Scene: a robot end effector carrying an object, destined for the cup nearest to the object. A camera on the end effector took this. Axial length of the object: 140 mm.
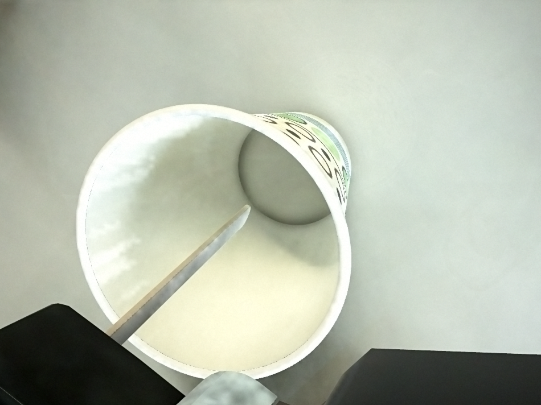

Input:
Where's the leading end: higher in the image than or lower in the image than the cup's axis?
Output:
higher

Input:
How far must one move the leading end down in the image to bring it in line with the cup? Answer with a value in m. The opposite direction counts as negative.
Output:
0.016

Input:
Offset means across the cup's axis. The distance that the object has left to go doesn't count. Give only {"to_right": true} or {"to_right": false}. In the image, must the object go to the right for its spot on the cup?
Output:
{"to_right": false}

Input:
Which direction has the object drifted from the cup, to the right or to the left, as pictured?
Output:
It has drifted to the right.

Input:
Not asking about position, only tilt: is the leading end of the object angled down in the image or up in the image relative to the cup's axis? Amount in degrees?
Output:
0°
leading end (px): (247, 212)
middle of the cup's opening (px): (203, 252)
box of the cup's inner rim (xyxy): [81, 115, 339, 375]
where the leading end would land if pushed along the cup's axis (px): (253, 206)
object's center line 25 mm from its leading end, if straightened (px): (215, 241)
